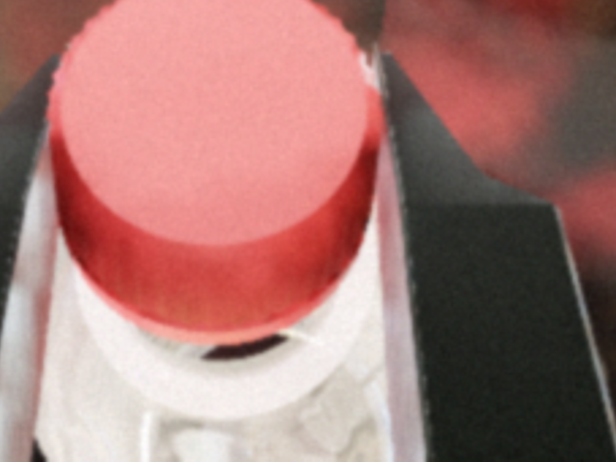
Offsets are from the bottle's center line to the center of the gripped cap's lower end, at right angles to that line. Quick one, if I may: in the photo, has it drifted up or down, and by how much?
Up, 2.2 mm
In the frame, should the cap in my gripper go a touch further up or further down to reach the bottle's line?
down
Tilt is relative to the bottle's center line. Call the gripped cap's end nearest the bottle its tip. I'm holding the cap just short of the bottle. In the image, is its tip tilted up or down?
Down
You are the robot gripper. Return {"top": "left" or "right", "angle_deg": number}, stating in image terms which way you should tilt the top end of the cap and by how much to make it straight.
{"top": "left", "angle_deg": 3}
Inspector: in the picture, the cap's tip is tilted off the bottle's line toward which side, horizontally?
Left
